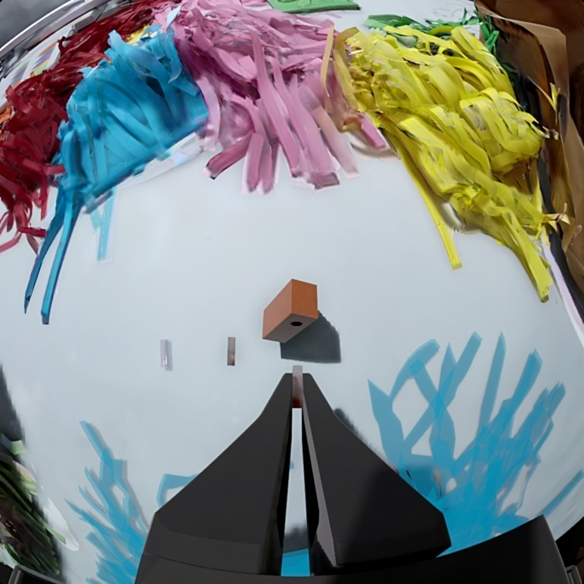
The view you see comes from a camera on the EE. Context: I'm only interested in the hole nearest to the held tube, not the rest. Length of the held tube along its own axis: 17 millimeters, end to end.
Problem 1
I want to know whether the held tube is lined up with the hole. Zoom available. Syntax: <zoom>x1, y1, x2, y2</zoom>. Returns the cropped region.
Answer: <zoom>230, 290, 370, 430</zoom>
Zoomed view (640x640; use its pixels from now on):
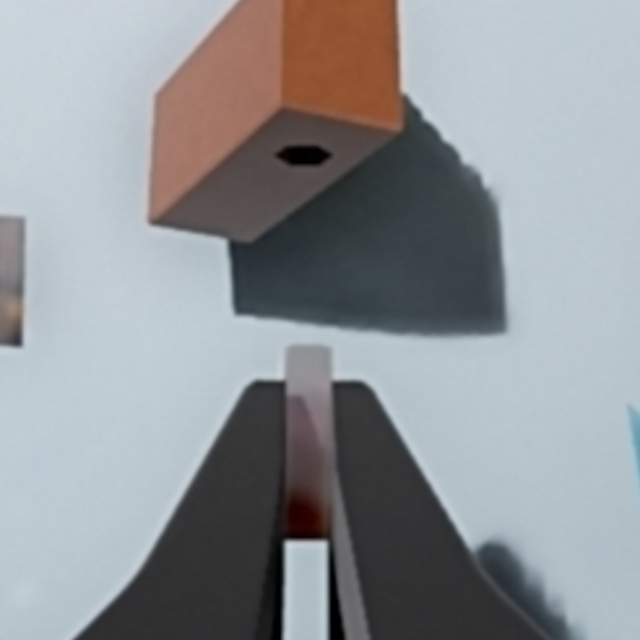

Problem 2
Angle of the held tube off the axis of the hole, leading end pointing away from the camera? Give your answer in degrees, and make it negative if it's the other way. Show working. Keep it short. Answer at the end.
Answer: If it were straight, the held tube would be seen about 75° from end-on
It's seen about 81° from end-on
Its tail end leans 81 - 75 = 6° away from the camera, so its leading end points towards the camera
So: -6

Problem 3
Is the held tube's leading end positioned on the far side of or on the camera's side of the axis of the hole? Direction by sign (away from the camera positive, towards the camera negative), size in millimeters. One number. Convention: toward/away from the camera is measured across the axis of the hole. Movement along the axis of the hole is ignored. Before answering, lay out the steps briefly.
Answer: Leading end at [308, 348], hole at [303, 155]
Gap along the axis ≈ 19.3 mm
Pushed straight in, it lands at [309, 145]
Its miss has a component of 9.9 px towards the camera
Scale that way ≈ 4.28 px/mm
Offset = 9.9 / 4.28 = 2.3 mm
So: -2.3

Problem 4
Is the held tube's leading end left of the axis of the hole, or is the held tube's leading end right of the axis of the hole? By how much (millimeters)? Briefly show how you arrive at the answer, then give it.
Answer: Leading end at [308, 348], hole at [303, 155]
Gap along the axis ≈ 19.3 mm
Pushed straight in, it lands at [309, 145]
Its miss has a component of 5.5 px right
Scale that way ≈ 10.74 px/mm
Offset = 5.5 / 10.74 = 0.5 mm
So: 0.5 mm right

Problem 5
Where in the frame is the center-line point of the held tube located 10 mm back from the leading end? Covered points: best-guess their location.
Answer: [307, 462]

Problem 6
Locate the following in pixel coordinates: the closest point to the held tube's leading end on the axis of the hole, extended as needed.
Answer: [302, 354]
